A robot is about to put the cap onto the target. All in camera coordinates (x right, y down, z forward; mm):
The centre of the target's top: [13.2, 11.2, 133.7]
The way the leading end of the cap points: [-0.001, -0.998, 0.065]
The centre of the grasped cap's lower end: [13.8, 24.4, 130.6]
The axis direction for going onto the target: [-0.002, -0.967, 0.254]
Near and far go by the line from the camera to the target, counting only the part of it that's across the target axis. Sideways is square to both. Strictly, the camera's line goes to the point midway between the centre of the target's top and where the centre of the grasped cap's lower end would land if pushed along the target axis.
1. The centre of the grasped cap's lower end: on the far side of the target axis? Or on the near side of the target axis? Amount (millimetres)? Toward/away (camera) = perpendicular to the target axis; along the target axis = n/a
far side, 0.4 mm

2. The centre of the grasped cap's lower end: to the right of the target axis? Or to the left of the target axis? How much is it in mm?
right, 0.6 mm

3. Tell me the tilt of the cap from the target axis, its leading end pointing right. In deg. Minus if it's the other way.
1

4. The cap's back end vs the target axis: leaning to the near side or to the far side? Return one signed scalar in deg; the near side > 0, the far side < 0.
-11
